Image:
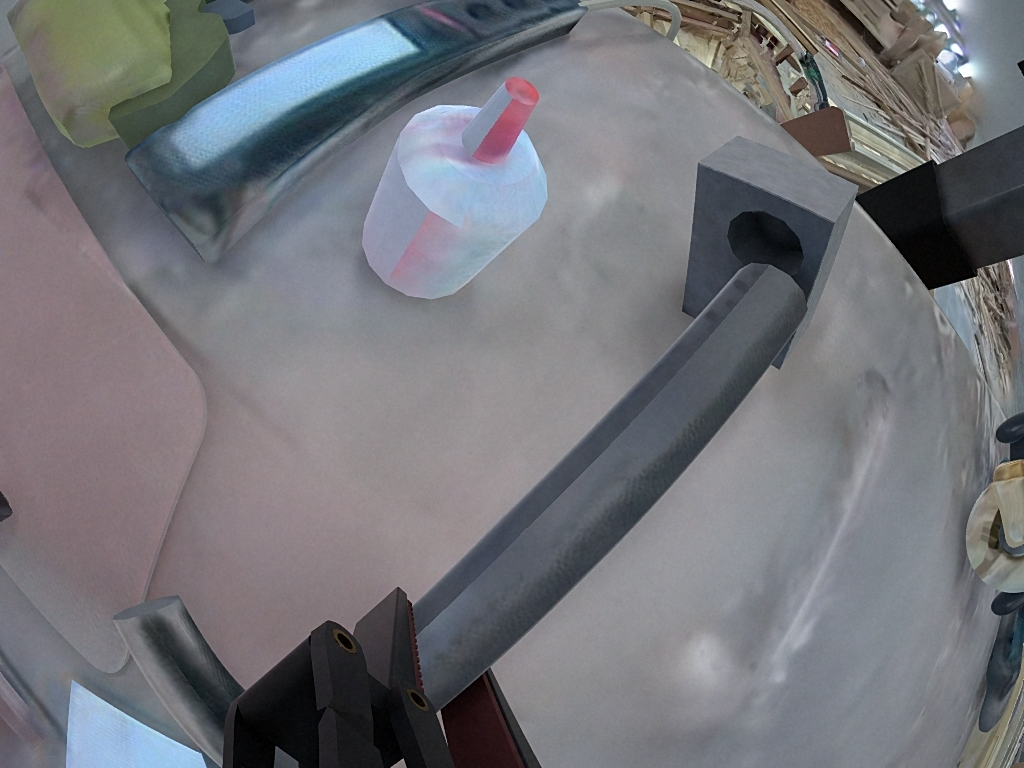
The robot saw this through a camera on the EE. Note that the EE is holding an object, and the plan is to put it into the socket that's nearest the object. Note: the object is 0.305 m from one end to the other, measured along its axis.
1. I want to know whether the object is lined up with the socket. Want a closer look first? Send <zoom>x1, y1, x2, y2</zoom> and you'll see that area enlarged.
<zoom>530, 170, 920, 560</zoom>
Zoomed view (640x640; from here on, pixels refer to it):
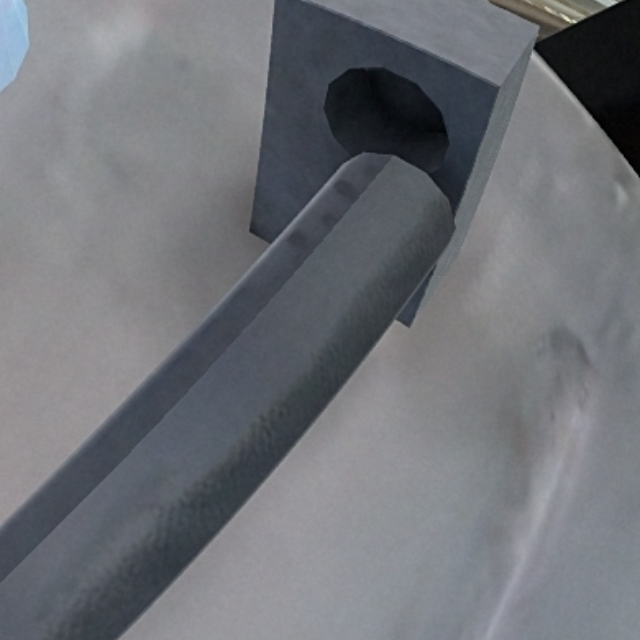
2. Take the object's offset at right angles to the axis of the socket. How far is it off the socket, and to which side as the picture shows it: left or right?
17 mm to the right
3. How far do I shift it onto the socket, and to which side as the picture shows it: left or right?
17 mm to the left
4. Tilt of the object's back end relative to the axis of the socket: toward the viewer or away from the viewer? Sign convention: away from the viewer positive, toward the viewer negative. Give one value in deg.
+5.4
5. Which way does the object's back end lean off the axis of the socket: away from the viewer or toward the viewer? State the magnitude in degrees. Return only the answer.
away, 5.4°
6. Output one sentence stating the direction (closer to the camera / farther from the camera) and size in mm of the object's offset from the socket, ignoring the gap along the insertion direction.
The object is 8 mm farther from the camera.
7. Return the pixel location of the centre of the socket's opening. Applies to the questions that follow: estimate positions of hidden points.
[384, 124]
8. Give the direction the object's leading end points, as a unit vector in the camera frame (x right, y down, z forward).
[0.71, -0.66, 0.23]
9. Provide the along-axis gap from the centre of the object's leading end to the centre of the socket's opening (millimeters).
14 mm
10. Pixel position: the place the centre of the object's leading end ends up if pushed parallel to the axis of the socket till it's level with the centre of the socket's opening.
[414, 180]
